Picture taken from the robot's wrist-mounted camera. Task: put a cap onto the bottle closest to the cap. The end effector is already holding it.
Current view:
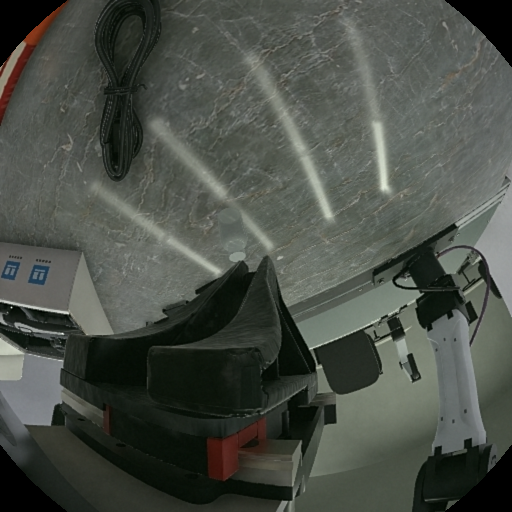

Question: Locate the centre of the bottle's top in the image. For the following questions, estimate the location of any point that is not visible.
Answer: (237, 257)

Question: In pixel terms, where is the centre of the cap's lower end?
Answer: (254, 276)

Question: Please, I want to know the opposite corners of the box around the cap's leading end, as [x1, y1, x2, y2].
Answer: [243, 271, 266, 280]

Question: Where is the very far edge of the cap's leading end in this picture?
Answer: (255, 280)

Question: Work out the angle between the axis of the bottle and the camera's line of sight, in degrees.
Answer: 54°

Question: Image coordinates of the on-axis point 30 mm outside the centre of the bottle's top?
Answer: (245, 294)

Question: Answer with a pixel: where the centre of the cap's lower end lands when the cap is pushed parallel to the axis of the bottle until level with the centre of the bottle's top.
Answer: (249, 253)

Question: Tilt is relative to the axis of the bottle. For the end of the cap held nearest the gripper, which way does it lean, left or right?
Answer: left

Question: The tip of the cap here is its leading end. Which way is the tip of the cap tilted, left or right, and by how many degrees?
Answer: Right, 10 degrees

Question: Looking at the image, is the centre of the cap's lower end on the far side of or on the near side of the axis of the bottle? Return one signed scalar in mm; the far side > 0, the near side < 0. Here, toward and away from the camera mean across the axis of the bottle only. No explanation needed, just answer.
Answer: -1.2

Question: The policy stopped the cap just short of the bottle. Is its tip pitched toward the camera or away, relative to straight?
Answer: Its tip is pitched toward the camera.

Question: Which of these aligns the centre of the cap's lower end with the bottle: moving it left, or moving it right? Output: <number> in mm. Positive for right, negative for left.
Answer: -8.8

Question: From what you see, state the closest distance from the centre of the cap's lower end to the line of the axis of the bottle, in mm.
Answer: 8.9 mm
